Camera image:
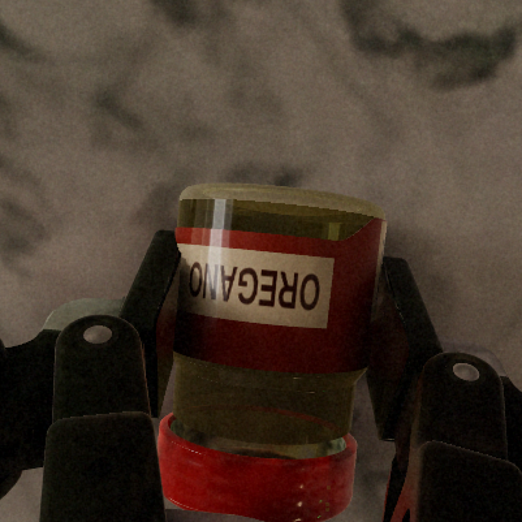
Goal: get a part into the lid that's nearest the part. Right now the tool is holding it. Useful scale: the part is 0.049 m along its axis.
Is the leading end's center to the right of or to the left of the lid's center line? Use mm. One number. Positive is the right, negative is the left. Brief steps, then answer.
Leading end at (262, 415), lid at (259, 428)
Gap along the axis ≈ 2.5 mm
Pushed straight in, it lands at (261, 426)
Its miss has a component of 1.5 px to the right
Scale that way ≈ 4.45 px/mm
Offset = 1.5 / 4.45 = 0.3 mm
So: 0.3

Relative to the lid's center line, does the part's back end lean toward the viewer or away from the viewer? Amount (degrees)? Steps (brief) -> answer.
If it were straight, the part would be seen about 75° from end-on
It's seen about 74° from end-on
Its back end leans 75 - 74 = 1° toward the viewer, so its leading end points away from the viewer
So: 1° toward

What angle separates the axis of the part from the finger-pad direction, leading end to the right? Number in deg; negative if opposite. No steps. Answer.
1

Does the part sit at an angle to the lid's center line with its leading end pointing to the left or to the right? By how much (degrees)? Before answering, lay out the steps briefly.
Leading end at (262, 415)
30 mm back along its center line: (274, 282)
If it were straight, that would be at (276, 283)
The difference has a component of 1.8 px to the left
At about 4.55 px/mm, that's 1.8 / 4.55 = 0.4 mm
Its back end leans asin(0.4 / 30) = 1° that way, so its leading end points to the right
So: 1° right

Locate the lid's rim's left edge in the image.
(168, 418)

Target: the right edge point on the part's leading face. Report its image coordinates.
(350, 423)

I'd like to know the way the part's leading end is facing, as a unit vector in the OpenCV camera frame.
[-0.09, 0.99, 0.13]

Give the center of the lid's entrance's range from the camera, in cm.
13.0 cm

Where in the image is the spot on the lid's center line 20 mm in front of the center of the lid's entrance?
(268, 340)

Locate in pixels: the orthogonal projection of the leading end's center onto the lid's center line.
(260, 417)
